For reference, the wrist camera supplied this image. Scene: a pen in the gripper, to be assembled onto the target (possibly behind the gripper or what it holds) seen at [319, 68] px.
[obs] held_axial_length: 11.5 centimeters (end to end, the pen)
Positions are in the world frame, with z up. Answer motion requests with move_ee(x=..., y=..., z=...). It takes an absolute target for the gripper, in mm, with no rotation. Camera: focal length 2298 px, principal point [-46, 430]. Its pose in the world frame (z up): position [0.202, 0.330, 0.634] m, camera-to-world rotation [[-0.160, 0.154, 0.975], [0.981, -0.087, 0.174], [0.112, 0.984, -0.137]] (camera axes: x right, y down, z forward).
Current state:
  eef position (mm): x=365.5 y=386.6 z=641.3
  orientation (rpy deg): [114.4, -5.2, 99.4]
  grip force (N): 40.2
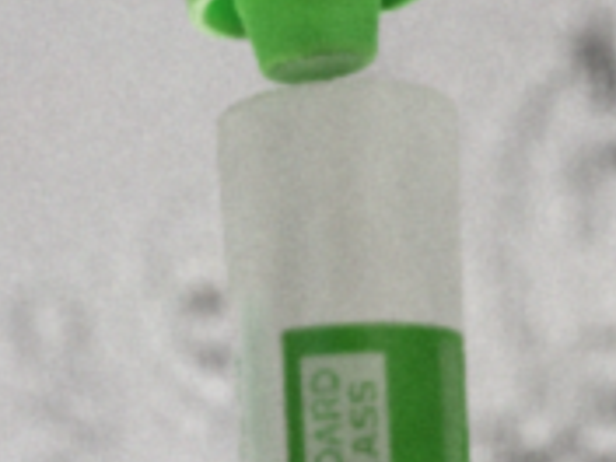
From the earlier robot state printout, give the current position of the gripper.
x=365.5 y=386.6 z=641.3
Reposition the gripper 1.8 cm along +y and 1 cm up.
move_ee(x=365.5, y=404.6, z=651.3)
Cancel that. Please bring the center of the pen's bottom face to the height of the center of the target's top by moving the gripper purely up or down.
move_ee(x=365.5, y=386.6, z=638.5)
